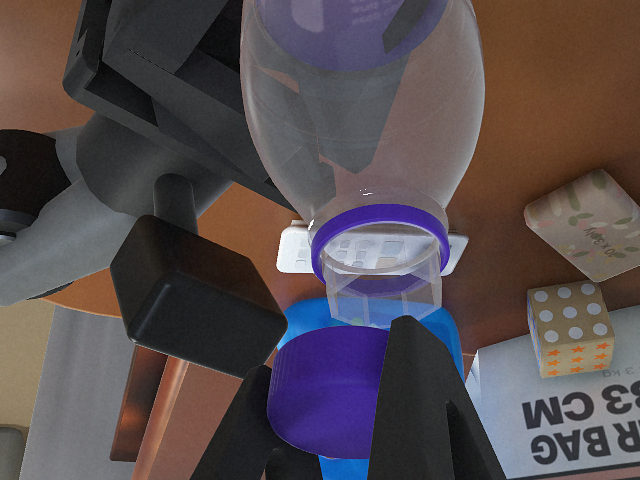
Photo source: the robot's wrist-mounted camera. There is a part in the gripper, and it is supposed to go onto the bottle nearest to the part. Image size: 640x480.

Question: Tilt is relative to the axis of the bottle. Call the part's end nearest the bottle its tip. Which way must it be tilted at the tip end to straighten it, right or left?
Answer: left
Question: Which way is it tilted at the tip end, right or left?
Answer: right
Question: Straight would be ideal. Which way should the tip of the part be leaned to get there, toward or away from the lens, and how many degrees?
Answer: Toward the lens, 5°
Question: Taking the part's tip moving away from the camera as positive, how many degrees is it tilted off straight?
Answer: 5°
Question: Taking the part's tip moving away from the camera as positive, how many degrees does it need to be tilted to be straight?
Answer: -5°
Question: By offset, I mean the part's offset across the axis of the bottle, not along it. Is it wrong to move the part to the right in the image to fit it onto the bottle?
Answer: No
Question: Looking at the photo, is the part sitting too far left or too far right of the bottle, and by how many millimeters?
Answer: Too far left, 7.5 mm
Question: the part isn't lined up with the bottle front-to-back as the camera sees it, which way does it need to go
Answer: back, away from the camera
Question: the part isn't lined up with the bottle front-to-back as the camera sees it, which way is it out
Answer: forward, toward the camera
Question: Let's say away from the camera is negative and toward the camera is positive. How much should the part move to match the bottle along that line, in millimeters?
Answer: -3.3 mm
